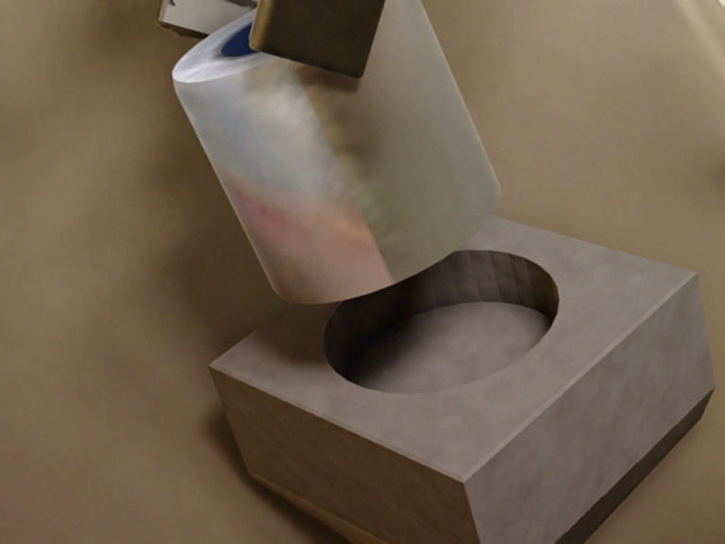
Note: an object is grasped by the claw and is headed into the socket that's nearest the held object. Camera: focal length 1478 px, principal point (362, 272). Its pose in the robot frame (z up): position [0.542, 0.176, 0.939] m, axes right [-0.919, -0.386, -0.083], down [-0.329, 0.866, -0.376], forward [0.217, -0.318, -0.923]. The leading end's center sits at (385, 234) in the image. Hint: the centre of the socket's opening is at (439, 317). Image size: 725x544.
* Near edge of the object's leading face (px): (394, 284)
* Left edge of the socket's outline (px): (323, 349)
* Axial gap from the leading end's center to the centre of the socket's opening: 25.9 mm
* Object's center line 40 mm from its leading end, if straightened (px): (340, 77)
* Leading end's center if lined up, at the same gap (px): (414, 224)
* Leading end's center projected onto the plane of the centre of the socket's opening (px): (411, 326)
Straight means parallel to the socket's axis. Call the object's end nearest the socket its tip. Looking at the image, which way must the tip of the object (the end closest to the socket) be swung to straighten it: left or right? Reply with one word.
left
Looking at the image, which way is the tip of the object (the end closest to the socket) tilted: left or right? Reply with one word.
right
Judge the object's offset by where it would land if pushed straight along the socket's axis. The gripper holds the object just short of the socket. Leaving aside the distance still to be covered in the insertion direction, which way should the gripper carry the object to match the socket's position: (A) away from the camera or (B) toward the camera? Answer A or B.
A
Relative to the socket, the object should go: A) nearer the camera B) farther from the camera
B
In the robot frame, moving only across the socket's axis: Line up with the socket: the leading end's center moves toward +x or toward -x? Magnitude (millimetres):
-x, 5.3 mm
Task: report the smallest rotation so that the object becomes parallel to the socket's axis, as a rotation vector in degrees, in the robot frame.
[-3, -10, -5]
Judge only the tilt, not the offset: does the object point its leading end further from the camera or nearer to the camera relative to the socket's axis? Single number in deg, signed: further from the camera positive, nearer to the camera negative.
-8
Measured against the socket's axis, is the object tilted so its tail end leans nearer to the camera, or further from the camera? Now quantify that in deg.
Further, 8°
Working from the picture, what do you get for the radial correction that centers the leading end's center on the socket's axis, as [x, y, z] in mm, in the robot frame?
[-5.3, -4.6, -0.1]
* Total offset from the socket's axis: 7.0 mm
